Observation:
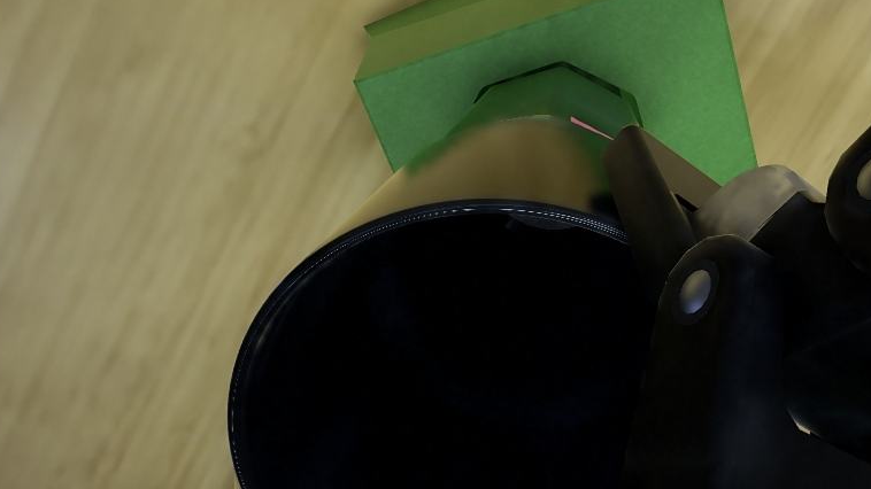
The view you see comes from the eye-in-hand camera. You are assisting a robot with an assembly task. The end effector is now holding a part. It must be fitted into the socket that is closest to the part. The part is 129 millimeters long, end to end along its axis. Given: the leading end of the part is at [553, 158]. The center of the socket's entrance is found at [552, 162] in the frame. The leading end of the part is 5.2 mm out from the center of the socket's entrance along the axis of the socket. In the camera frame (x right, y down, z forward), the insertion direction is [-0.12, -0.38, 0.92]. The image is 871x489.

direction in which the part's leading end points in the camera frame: [0.05, -0.32, 0.94]
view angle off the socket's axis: 24°
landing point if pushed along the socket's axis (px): [551, 151]
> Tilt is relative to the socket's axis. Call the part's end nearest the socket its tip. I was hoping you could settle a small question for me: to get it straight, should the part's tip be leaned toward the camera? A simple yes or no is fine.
Yes
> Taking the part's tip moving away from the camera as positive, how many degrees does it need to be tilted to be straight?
-6°
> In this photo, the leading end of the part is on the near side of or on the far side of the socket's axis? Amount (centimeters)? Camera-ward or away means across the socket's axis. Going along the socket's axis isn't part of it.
0.35 cm to the near side
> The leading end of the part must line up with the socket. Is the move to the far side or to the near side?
far side
